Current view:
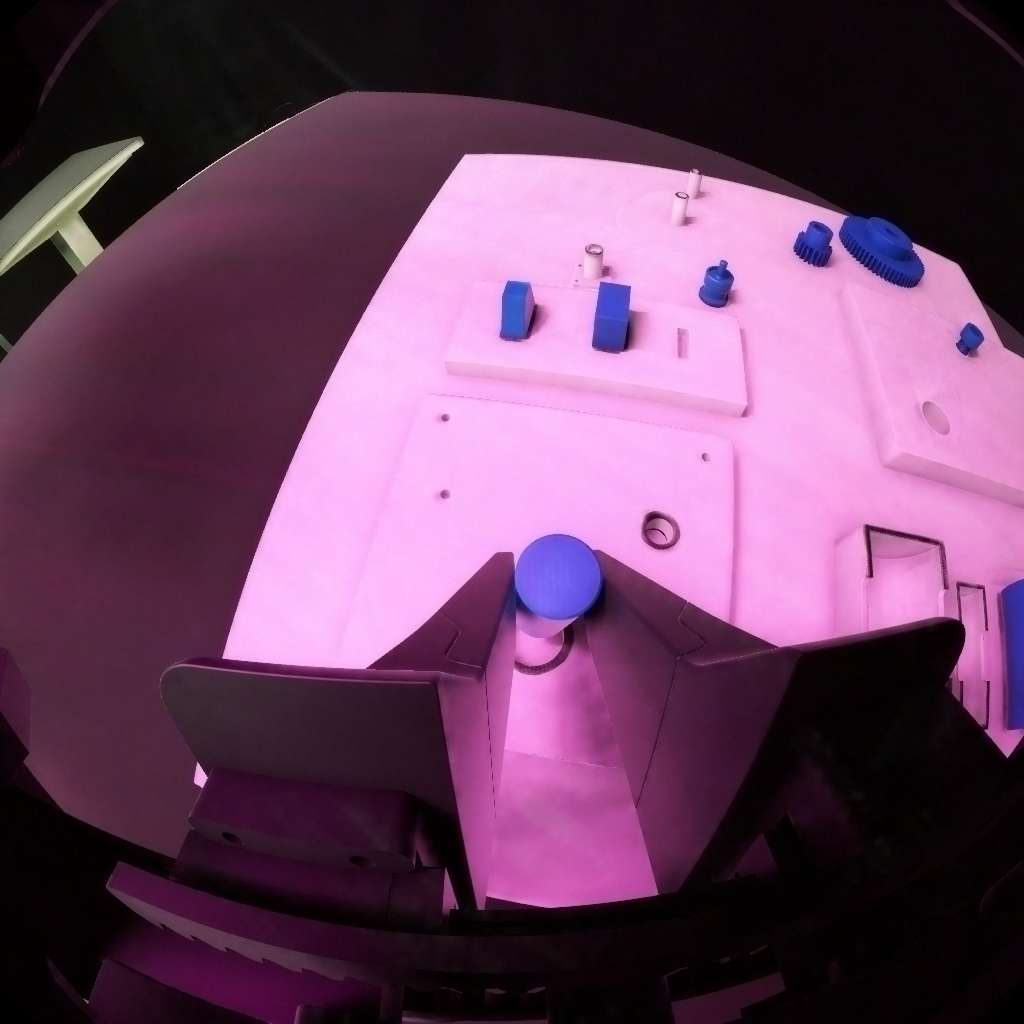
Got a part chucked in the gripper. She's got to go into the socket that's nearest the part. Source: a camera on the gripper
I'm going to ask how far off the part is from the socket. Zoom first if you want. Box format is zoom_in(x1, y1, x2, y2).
zoom_in(410, 500, 620, 710)
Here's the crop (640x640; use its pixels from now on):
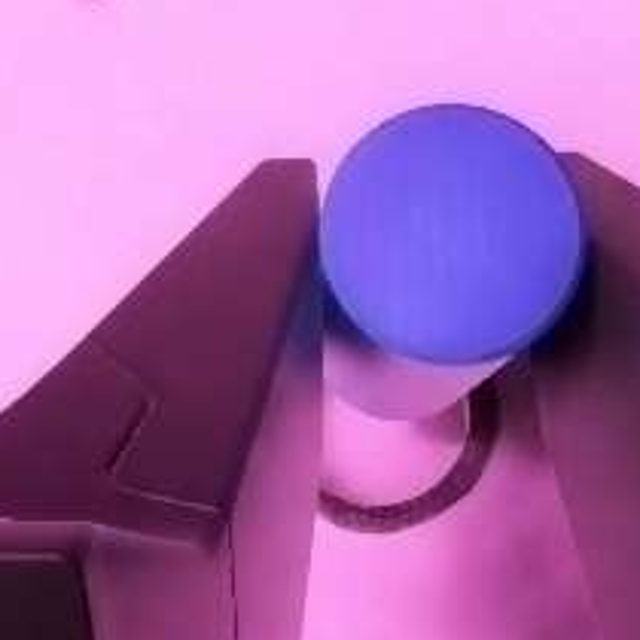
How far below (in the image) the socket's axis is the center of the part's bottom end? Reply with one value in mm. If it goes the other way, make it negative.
-7
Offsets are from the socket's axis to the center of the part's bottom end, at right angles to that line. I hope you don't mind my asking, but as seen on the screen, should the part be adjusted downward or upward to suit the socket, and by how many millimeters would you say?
Downward, 7 mm
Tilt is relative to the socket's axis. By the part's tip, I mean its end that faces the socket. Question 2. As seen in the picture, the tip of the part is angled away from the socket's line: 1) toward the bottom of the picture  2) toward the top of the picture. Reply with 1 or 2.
2
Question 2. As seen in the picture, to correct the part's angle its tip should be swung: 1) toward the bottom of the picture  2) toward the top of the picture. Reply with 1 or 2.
1
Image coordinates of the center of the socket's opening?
(376, 413)
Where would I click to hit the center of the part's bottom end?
(398, 335)
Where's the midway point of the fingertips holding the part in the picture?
(405, 222)
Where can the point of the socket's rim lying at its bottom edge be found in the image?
(377, 505)
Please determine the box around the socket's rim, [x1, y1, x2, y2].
[284, 324, 469, 505]
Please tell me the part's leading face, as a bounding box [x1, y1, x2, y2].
[311, 249, 485, 421]
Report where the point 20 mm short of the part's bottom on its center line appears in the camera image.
(416, 303)
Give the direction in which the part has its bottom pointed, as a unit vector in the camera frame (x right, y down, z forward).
[-0.01, 0.32, 0.95]
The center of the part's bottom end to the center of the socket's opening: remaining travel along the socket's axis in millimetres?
Unclear when looking along the axis: about 0 to 14 mm. A look from the side would help.
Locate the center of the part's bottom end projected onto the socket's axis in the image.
(376, 410)
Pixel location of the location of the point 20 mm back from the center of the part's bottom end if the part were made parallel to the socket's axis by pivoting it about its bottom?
(397, 281)
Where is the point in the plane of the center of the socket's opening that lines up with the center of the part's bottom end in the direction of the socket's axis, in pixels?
(398, 339)
